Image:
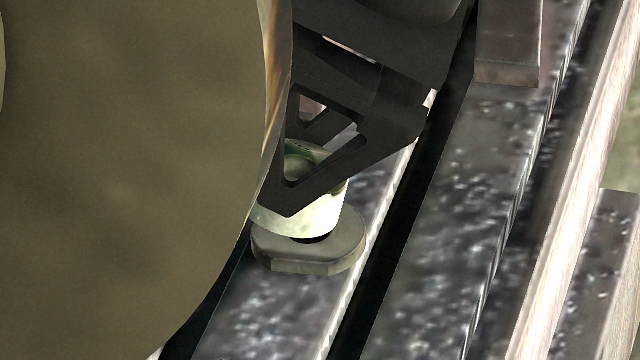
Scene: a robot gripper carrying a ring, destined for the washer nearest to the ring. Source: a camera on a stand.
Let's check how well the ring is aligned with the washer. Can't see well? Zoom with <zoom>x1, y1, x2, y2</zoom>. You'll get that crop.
<zoom>150, 60, 430, 340</zoom>
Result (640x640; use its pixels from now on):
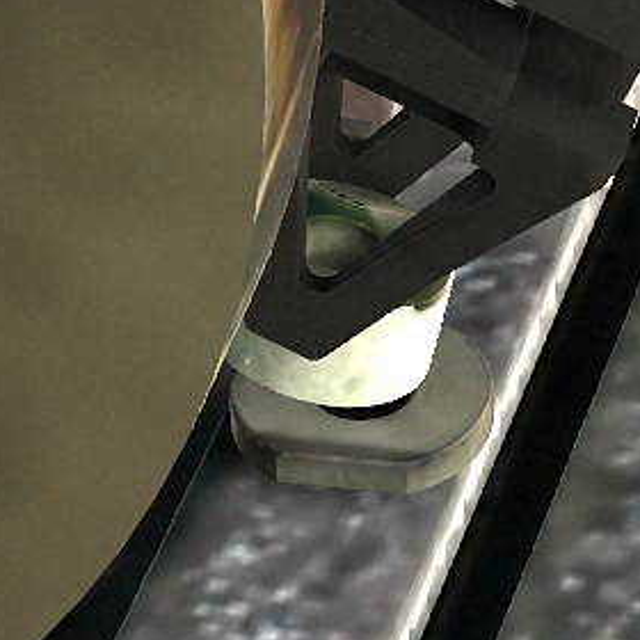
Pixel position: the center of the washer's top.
(361, 387)
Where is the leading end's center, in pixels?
(316, 340)
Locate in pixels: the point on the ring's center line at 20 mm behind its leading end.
(341, 246)
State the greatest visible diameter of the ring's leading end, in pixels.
231 px
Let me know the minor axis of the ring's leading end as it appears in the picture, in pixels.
127 px
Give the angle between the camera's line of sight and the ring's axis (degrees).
57°
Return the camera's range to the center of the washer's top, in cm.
97.0 cm
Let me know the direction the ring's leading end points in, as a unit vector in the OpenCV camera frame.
[-0.22, 0.82, 0.54]
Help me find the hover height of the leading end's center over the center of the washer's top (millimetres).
8 mm
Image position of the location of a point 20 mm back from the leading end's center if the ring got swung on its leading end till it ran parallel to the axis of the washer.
(311, 248)
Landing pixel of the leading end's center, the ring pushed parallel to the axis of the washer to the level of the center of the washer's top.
(318, 378)
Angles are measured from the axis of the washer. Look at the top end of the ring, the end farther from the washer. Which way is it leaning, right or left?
Right
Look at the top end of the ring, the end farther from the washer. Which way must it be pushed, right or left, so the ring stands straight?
Left
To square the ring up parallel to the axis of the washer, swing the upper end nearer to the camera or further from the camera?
Nearer
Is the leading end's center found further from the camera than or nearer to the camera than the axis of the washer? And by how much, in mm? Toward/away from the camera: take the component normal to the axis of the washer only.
Further, 3 mm
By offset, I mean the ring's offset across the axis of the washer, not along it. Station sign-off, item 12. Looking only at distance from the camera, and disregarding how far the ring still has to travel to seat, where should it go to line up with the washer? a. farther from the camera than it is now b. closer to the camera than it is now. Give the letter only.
b
